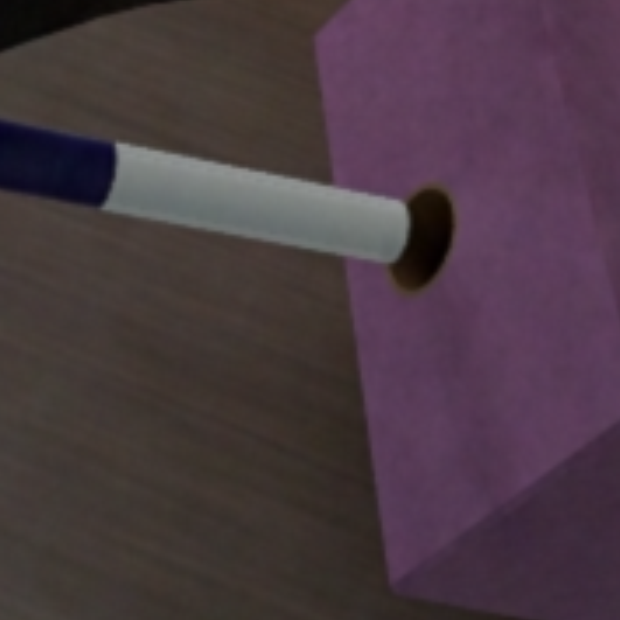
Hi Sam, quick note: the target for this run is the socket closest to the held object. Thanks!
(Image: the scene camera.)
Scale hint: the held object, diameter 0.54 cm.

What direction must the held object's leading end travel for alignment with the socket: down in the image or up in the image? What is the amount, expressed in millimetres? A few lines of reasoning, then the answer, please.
Leading end at [392, 232], socket at [420, 238]
Gap along the axis ≈ 2.9 mm
Pushed straight in, it lands at [419, 240]
Its miss has a component of 2.2 px down in the image
Scale that way ≈ 11.69 px/mm
Offset = 2.2 / 11.69 = 0.2 mm
Final answer: Up, 0.2 mm

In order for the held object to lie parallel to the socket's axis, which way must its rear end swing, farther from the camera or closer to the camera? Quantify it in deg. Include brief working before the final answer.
If it were straight, the held object would be seen about 57° from end-on
It's seen about 63° from end-on
Its rear end leans 63 - 57 = 6° farther from the camera, so its leading end points closer to the camera
Final answer: Closer, 6°

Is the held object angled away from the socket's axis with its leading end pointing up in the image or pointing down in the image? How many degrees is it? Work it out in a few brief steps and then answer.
Leading end at [392, 232]
30 mm back along its center line: [56, 165]
If it were straight, that would be at [80, 130]
The difference has a component of 41.9 px down in the image
At about 13.08 px/mm, that's 41.9 / 13.08 = 3.2 mm
Its rear end leans asin(3.2 / 30) = 6° that way, so its leading end points up in the image
Final answer: Up, 6°
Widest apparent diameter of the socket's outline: 106 px
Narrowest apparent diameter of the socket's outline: 59 px
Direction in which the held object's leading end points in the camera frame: [0.87, 0.22, 0.45]
